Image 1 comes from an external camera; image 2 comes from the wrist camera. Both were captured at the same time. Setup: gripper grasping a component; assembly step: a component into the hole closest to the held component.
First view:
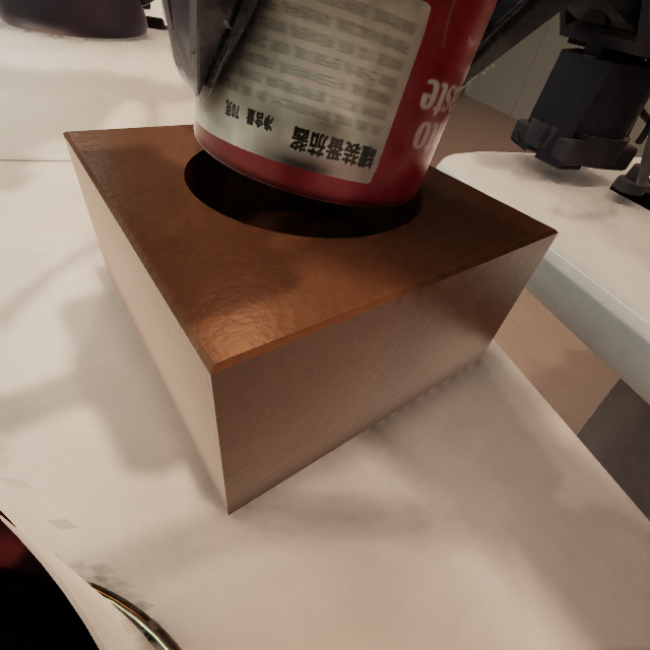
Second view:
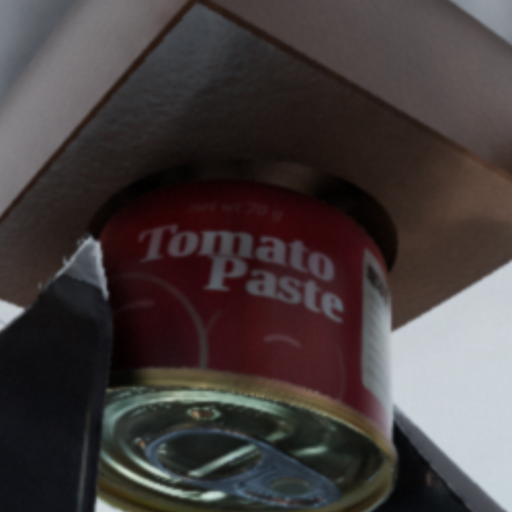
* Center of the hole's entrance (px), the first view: [307, 177]
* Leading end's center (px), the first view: [310, 159]
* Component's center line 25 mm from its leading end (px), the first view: [340, 28]
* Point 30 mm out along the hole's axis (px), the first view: [323, 18]
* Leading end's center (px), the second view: [240, 278]
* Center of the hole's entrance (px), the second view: [241, 260]
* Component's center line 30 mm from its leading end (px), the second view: [220, 426]
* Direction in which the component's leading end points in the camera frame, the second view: [0.09, -0.60, 0.79]
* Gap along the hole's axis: 4 mm
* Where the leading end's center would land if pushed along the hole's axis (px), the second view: [240, 259]
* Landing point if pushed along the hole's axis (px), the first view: [308, 176]
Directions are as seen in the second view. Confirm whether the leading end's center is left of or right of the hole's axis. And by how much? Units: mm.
0 mm
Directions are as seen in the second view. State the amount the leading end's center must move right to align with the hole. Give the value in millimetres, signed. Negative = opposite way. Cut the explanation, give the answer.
0
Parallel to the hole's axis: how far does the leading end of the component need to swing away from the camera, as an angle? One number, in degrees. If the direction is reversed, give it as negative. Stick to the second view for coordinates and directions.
-6
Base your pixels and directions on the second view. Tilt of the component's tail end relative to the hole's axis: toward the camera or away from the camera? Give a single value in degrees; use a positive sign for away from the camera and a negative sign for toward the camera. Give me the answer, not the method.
-6
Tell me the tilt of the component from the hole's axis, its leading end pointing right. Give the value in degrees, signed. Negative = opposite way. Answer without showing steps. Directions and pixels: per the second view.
6
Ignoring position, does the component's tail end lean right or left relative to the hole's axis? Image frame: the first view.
Right
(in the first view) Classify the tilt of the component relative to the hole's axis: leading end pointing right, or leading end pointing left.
Left
